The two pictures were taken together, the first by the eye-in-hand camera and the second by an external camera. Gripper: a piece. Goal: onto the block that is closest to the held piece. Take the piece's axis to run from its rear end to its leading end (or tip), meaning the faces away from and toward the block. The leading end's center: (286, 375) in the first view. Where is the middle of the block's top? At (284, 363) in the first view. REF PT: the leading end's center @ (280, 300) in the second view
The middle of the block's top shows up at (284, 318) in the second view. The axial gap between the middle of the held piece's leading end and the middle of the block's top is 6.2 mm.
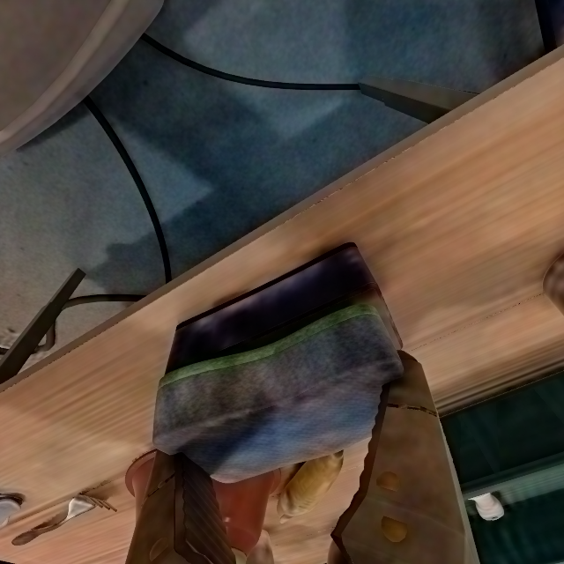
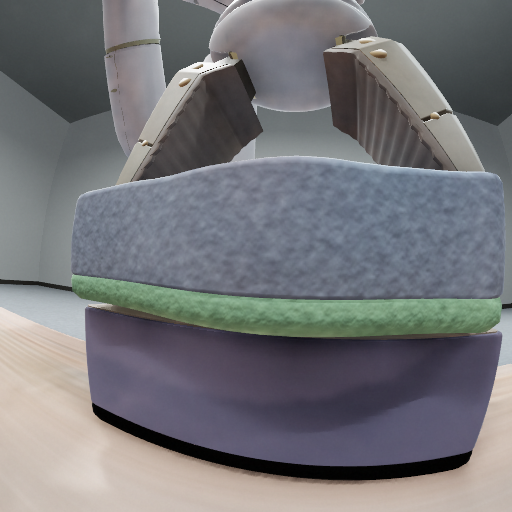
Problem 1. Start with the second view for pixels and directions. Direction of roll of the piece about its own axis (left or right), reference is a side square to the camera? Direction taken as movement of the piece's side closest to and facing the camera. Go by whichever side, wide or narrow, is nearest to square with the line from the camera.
Left
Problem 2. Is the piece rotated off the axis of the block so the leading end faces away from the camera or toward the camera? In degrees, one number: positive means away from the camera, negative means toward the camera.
+6
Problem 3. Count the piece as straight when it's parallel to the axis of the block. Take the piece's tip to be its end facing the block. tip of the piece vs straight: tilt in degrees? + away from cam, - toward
+6°
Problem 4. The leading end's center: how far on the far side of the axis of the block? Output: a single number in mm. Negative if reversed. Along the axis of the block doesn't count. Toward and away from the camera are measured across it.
-2.3
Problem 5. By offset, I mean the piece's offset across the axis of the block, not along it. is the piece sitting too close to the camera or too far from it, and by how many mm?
too close to the camera, 2.3 mm
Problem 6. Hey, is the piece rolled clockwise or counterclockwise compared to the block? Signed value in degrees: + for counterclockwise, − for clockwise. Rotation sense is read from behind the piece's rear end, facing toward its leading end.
-6
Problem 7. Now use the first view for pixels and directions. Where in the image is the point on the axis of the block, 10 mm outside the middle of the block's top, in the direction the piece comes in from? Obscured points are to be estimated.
(286, 378)
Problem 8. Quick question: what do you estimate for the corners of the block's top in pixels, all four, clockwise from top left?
(160, 377), (376, 281), (406, 350), (218, 423)
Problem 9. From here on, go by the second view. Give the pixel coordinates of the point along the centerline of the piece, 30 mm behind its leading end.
(282, 206)
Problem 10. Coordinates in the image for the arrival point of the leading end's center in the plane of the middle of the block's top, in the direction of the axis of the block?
(279, 319)
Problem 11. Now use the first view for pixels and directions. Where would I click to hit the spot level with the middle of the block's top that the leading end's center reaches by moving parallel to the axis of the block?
(285, 367)
